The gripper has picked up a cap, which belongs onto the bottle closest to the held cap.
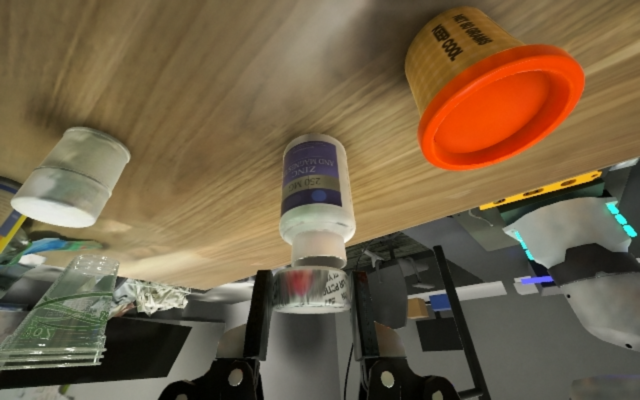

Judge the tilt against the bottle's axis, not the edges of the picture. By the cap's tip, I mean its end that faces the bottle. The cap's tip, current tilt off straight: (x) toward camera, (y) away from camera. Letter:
x

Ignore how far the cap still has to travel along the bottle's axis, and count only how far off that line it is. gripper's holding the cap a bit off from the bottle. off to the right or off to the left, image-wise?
to the left

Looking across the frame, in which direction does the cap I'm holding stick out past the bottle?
To the left.
